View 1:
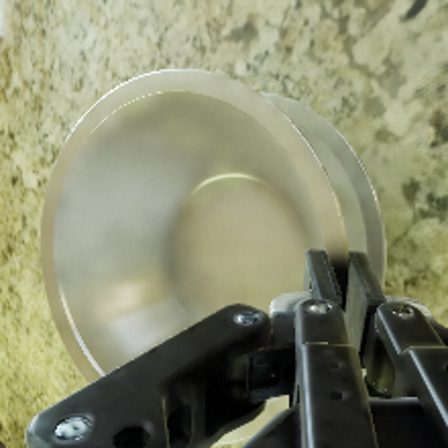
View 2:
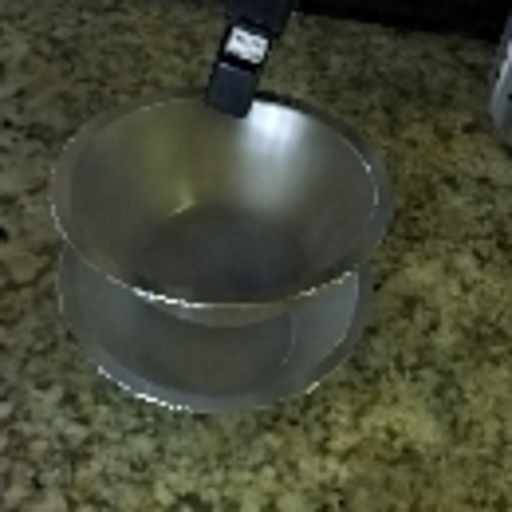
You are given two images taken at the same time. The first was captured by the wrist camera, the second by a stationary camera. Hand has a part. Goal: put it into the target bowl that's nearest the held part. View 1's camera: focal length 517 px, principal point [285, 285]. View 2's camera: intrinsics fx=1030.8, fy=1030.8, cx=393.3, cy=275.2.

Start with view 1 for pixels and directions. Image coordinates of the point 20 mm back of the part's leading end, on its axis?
[212, 259]

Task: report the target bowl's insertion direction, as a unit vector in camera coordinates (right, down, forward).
[0.58, -0.15, 0.80]

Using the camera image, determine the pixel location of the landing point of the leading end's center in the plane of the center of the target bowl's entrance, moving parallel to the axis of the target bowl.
[245, 254]

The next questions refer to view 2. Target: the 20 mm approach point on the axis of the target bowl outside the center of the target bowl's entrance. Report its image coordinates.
[222, 247]

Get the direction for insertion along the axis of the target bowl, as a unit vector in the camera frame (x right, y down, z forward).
[-0.18, 0.59, 0.79]

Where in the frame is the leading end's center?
[224, 265]

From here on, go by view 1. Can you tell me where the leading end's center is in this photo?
[237, 255]

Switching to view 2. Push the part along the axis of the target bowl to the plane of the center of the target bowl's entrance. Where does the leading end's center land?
[223, 273]

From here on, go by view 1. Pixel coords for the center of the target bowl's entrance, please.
[244, 250]

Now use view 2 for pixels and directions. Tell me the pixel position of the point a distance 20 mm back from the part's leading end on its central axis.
[225, 233]

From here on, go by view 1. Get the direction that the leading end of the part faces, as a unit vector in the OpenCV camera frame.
[0.44, -0.13, 0.89]

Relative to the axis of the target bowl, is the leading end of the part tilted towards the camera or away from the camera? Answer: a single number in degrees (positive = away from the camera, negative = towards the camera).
9

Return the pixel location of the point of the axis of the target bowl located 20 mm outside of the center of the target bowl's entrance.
[215, 255]

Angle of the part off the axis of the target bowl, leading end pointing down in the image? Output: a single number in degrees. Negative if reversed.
0

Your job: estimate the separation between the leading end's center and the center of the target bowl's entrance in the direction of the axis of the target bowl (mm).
6.1

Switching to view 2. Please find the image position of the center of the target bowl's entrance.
[220, 274]
